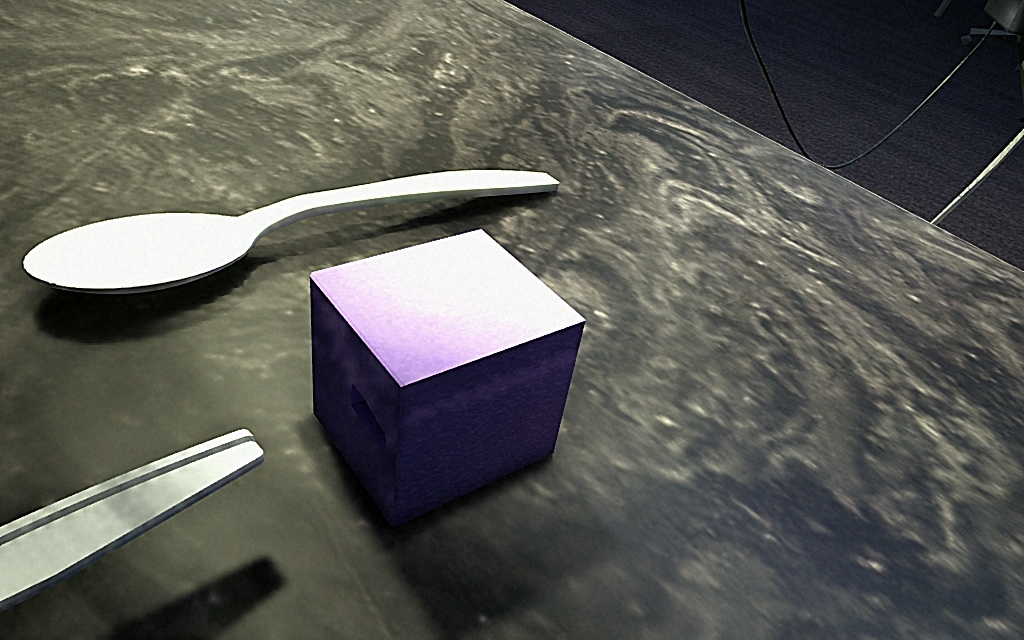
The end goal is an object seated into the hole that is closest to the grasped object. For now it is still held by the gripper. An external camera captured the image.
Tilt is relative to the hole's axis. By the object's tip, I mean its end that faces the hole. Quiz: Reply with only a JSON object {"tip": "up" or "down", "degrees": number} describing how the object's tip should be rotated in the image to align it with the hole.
{"tip": "down", "degrees": 5.8}

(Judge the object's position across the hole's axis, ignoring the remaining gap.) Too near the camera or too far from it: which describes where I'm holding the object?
Too far from it.

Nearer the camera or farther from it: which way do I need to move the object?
Nearer the camera.

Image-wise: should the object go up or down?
Down

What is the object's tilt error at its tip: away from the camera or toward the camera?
The tip is off by 5.9° away from the camera.

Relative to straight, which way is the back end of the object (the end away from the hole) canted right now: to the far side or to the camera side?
Camera side
